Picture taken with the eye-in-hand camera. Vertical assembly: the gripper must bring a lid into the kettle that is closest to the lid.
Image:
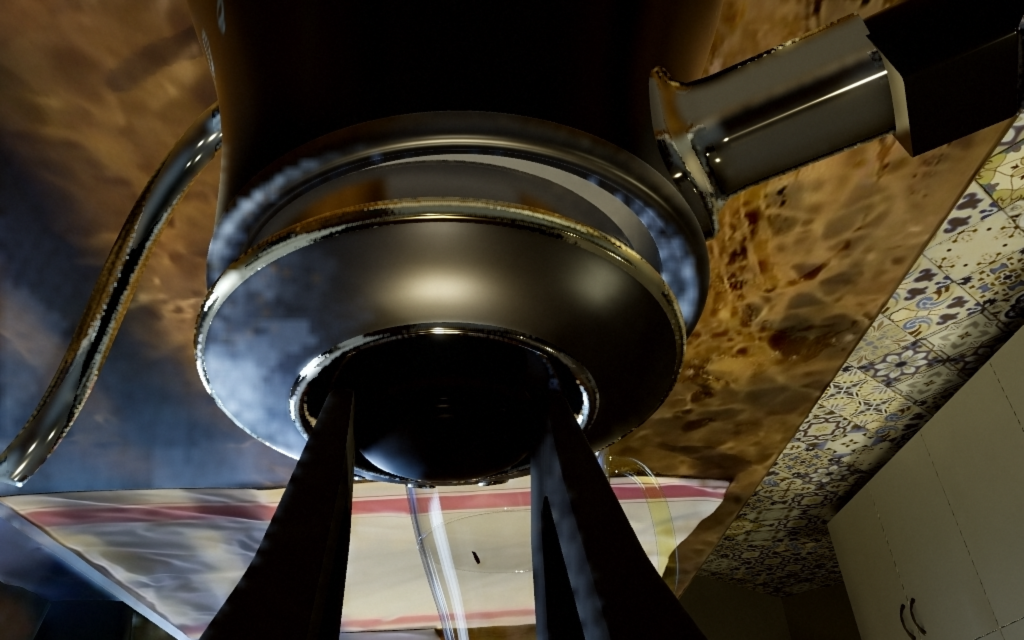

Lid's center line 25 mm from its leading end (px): (446, 433)
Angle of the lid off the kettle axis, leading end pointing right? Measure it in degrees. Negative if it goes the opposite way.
0
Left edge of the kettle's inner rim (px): (232, 324)
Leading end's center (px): (446, 309)
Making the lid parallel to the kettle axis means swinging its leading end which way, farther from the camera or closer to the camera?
Closer
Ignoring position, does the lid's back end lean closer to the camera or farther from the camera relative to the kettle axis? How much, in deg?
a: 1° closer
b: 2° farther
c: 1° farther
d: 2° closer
d
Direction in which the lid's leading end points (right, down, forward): [-0.05, -0.79, 0.61]
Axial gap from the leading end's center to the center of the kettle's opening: 2 mm
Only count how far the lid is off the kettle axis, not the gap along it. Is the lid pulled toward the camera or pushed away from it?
pulled
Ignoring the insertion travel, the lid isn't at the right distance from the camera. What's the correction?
Move it farther from the camera.
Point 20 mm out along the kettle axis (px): (465, 418)
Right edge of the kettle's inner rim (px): (685, 322)
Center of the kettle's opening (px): (463, 323)
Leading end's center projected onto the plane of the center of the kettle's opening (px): (446, 301)
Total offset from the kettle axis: 7 mm
